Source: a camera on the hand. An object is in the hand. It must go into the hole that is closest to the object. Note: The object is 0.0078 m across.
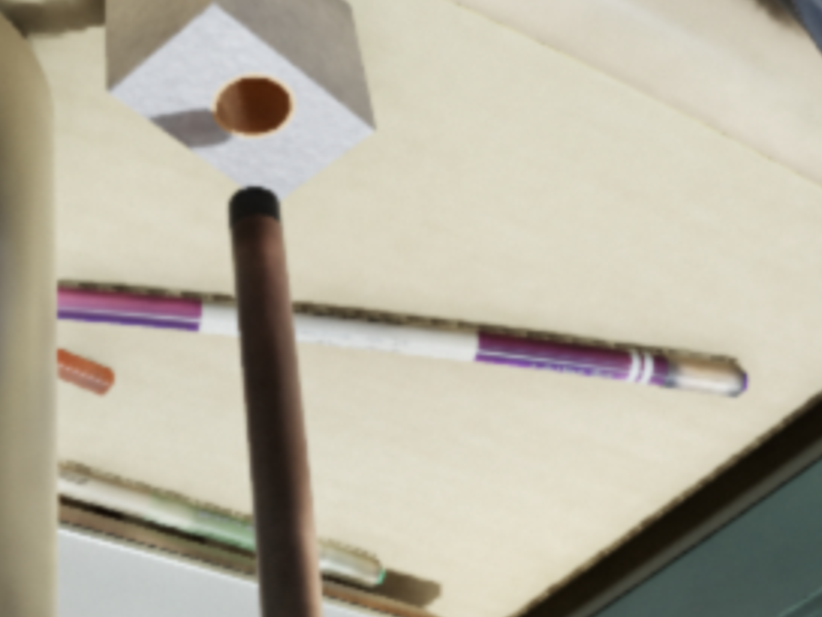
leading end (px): x=253, y=201
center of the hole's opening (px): x=253, y=106
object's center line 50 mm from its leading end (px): x=279, y=475
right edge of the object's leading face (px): x=279, y=198
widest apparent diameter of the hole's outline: 75 px
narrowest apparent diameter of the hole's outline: 58 px
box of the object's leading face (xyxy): [227, 182, 279, 219]
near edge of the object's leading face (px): x=251, y=182
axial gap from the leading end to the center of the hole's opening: 18.1 mm
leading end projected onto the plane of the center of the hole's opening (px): x=245, y=125
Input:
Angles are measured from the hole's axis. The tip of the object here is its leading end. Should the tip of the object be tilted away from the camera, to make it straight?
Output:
Yes
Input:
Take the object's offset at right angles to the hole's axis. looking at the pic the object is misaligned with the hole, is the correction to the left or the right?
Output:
to the right
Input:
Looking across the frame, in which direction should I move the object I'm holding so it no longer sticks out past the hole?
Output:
To the right.
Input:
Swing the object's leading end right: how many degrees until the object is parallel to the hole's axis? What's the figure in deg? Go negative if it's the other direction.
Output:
0
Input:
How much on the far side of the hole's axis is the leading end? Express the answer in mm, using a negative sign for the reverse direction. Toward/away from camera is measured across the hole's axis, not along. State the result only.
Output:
+3.7
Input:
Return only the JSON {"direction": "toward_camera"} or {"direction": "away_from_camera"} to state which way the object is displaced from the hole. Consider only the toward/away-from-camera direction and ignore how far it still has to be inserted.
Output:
{"direction": "away_from_camera"}
